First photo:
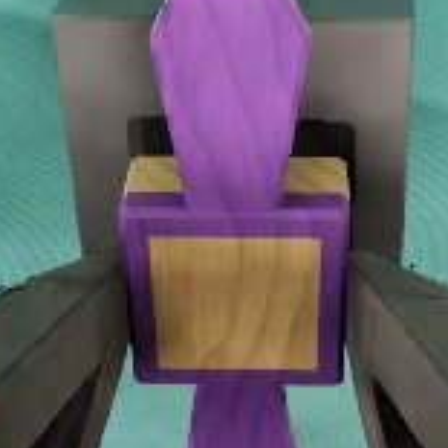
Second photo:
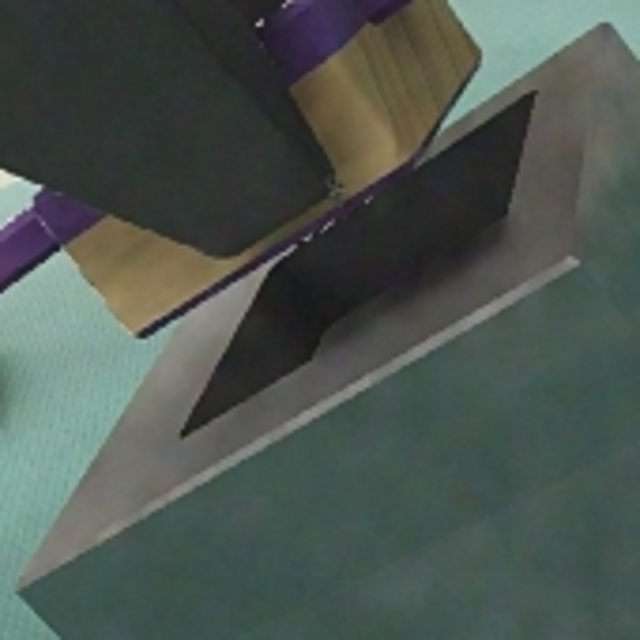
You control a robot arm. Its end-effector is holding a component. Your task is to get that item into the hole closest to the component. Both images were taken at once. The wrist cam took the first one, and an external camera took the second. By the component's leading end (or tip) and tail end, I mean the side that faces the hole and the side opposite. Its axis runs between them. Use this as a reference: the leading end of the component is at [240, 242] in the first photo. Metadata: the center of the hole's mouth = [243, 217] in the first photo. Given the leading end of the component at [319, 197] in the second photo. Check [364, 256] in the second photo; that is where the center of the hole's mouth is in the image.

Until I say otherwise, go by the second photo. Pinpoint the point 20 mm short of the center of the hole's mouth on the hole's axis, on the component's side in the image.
[225, 88]
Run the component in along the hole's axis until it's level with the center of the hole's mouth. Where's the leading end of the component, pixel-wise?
[365, 254]
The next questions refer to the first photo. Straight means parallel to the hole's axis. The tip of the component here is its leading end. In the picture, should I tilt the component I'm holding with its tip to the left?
No
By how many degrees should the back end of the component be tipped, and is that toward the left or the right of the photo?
4.8°, toward the left.
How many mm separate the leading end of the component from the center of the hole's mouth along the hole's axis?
6.9 mm
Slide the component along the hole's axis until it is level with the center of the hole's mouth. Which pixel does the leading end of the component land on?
[245, 218]
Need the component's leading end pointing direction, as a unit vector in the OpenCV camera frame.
[0.04, -0.54, 0.84]
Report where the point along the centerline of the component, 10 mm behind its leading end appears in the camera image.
[237, 281]
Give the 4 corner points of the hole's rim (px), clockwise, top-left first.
[125, 115], [355, 121], [351, 311], [144, 302]
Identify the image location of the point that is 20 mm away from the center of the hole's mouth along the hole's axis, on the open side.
[226, 291]
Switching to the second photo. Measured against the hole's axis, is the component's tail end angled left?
No
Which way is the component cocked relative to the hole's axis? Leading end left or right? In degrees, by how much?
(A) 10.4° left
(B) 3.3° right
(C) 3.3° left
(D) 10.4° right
C
